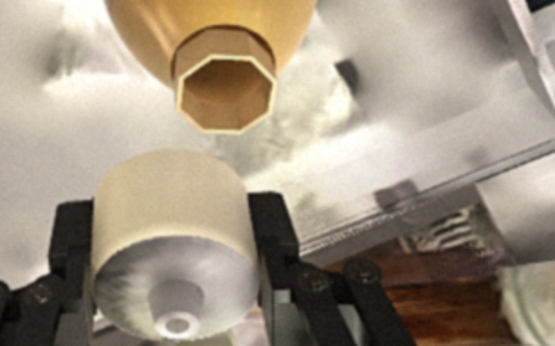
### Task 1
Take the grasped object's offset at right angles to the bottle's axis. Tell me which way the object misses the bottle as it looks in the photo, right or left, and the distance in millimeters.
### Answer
Left, 18 millimeters
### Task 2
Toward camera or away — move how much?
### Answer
6 mm away from the camera.
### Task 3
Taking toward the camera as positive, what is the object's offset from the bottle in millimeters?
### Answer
6 mm
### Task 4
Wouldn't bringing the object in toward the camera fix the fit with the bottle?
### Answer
No
